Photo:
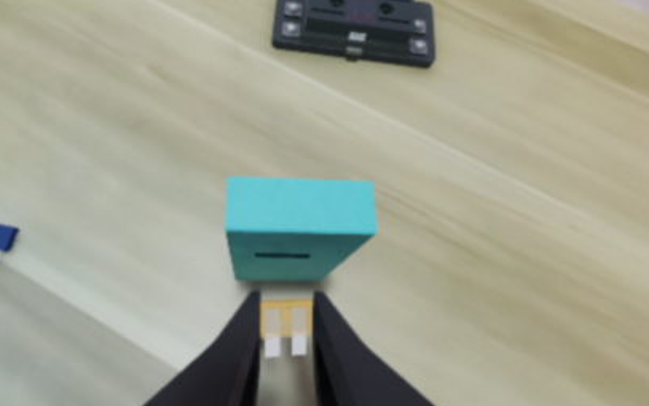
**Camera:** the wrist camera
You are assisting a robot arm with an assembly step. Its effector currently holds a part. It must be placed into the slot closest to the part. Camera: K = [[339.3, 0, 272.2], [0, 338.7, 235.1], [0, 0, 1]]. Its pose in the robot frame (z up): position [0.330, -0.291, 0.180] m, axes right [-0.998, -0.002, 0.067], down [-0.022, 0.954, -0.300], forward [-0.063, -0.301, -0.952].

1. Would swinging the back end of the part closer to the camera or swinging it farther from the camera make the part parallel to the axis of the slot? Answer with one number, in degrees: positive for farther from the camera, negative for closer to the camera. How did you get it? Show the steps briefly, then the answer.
If it were straight, the part would be seen about 83° from end-on
It's seen about 101° from end-on
Its back end leans 101 - 83 = 18° farther from the camera, so its leading end points closer to the camera
So: -18
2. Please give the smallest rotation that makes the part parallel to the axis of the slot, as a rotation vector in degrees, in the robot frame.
[17, 0, -1]
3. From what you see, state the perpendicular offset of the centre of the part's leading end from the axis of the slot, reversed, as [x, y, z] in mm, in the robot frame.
[0.8, 0.0, -0.5]
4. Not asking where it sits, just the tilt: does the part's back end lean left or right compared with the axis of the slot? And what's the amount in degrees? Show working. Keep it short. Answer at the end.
Leading end at x=286, y=300
10 mm back along its center line: x=285, y=331
If it were straight, that would be at x=286, y=332
The difference has a component of 0.4 px left
At about 3.1 px/mm, that's 0.4 / 3.1 = 0.1 mm
Its back end leans asin(0.1 / 10) = 1° that way, so its leading end points right
So: 1° left
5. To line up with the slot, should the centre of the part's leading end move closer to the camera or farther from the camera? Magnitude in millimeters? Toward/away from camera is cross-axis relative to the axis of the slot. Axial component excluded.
Unclear from this view: probably between 4.0 mm closer and 6.0 mm farther. I'd look again from closer, or from another side.
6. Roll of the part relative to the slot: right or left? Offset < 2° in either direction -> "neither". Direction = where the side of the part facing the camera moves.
right
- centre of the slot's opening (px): x=283, y=255
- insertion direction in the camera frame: [0.00, -0.95, 0.30]
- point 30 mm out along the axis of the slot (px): x=283, y=347
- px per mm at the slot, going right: 2.9
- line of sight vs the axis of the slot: 76°
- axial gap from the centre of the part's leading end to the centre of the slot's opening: 15.3 mm
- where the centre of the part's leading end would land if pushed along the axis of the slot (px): x=285, y=255
